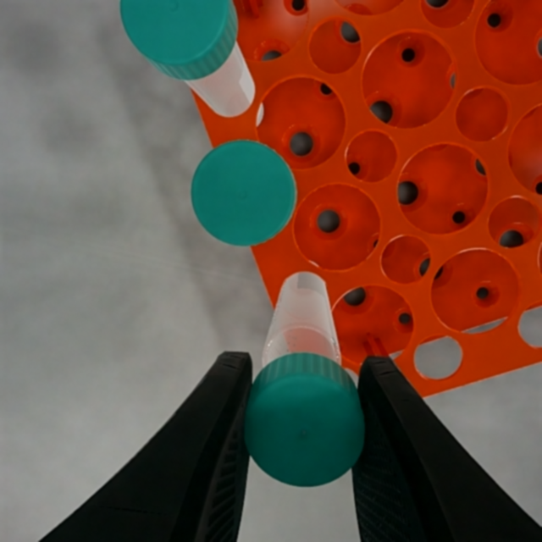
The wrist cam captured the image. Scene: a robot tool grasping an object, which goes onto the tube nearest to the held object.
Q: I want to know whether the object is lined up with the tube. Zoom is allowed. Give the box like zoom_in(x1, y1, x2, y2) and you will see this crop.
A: zoom_in(200, 280, 400, 480)
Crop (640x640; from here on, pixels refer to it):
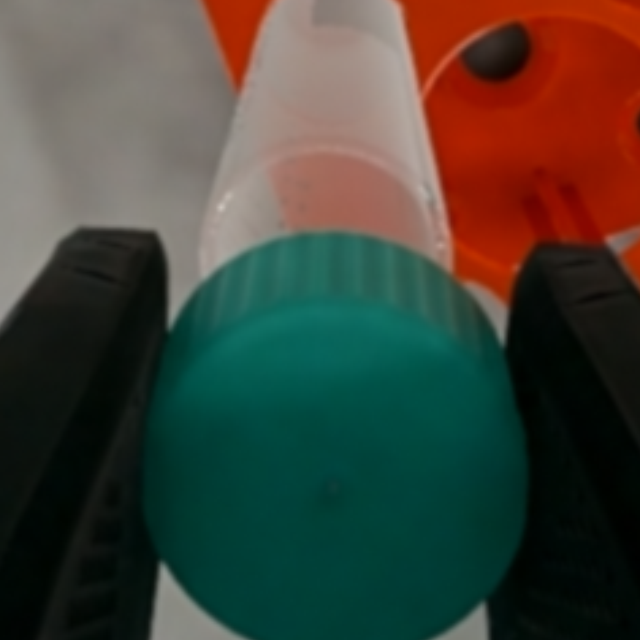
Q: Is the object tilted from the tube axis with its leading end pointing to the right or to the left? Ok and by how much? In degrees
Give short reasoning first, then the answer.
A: Leading end at [332, 397]
10 mm back along its center line: [332, 484]
If it were straight, that would be at [332, 484]
The difference has a component of 0.8 px to the left
At about 18.82 px/mm, that's 0.8 / 18.82 = 0.0 mm
Its rear end leans asin(0.0 / 10) = 0° that way
So: 0°
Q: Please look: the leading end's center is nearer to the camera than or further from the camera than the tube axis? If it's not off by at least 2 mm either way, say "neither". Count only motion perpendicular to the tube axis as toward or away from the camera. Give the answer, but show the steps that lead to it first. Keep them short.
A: Leading end at [332, 397], tube at [324, 258]
Gap along the axis ≈ 8.4 mm
Pushed straight on, it lands at [332, 339]
Its miss has a component of 81.3 px further from the camera
Scale that way ≈ 14.38 px/mm
Offset = 81.3 / 14.38 = 5.7 mm
So: Further
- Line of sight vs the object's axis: 26°
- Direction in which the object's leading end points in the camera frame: [0.08, -0.16, 0.98]
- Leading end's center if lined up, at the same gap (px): [323, 308]
